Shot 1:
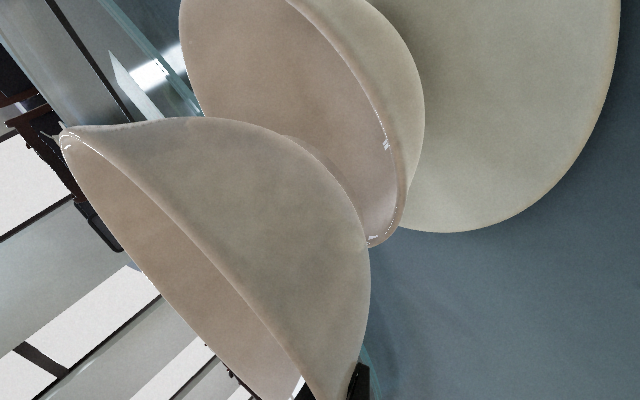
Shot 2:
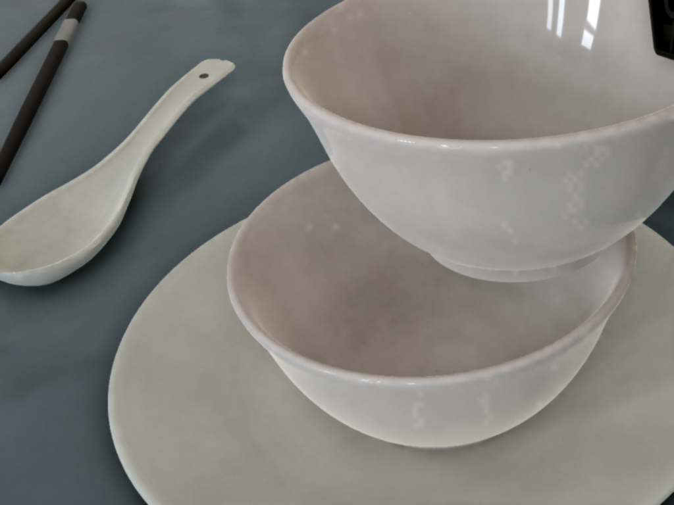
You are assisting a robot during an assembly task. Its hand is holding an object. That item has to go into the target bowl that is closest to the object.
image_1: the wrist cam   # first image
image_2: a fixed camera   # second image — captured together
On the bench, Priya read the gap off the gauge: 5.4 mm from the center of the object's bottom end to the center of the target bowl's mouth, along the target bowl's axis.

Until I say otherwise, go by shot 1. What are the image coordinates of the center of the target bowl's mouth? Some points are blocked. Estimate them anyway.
(277, 135)

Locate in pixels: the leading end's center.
(308, 194)

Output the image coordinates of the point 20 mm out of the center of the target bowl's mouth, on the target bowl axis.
(235, 164)

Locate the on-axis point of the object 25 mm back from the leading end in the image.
(260, 236)

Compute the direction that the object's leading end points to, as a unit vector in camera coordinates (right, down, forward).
[0.64, -0.57, 0.51]

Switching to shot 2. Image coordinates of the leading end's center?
(517, 230)

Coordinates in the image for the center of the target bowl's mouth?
(427, 243)

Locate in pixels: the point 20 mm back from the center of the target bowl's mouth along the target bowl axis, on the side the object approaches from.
(421, 183)

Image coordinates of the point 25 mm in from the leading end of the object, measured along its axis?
(513, 146)

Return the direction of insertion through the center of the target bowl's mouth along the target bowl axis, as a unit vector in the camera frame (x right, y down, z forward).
[0.13, 0.79, 0.59]

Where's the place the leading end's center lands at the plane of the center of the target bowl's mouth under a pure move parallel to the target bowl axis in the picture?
(518, 246)

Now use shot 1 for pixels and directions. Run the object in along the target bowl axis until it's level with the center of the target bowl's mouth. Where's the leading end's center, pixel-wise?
(318, 186)

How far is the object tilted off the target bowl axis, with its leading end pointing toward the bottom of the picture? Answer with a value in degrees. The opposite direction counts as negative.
0.5

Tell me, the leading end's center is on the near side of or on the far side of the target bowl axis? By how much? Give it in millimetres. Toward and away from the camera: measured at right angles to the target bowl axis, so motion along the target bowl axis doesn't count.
1.0 mm to the near side

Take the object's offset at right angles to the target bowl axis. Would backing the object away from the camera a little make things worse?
No

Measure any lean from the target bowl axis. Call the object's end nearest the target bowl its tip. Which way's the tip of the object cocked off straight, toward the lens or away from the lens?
Away

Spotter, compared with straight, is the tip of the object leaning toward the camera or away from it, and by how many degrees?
Away from the camera, 4.9°
